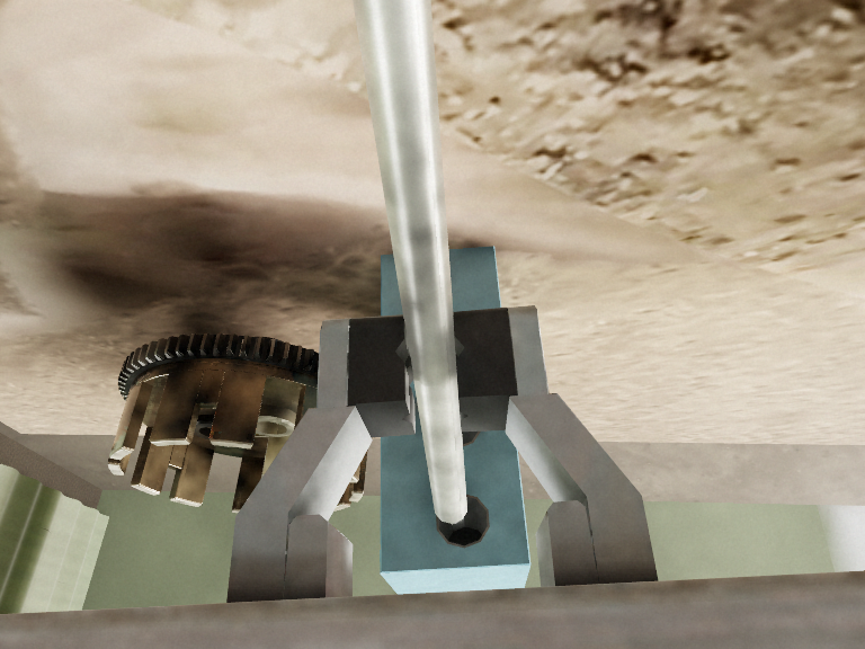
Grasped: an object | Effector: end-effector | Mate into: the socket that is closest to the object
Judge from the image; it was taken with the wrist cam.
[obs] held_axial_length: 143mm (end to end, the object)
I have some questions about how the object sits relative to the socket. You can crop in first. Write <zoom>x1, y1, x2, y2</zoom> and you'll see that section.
<zoom>370, 440, 500, 570</zoom>
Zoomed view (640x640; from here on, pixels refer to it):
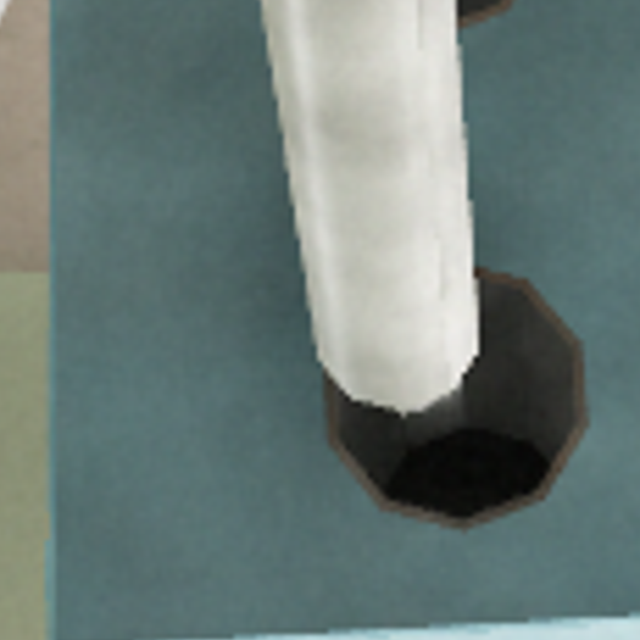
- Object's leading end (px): (397, 330)
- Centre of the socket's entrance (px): (454, 392)
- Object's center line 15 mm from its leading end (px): (382, 199)
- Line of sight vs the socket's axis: 13.9 degrees
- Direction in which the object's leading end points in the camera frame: [0.07, 0.66, 0.75]
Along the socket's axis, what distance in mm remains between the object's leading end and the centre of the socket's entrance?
Can't tell exactly when looking along the axis: probably 1 to 21 mm. A side view would help.
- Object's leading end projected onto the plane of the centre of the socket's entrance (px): (412, 403)
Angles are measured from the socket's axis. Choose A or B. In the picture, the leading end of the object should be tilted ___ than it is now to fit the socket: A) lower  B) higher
B
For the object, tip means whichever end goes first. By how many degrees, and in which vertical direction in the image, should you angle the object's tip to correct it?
10.1° up
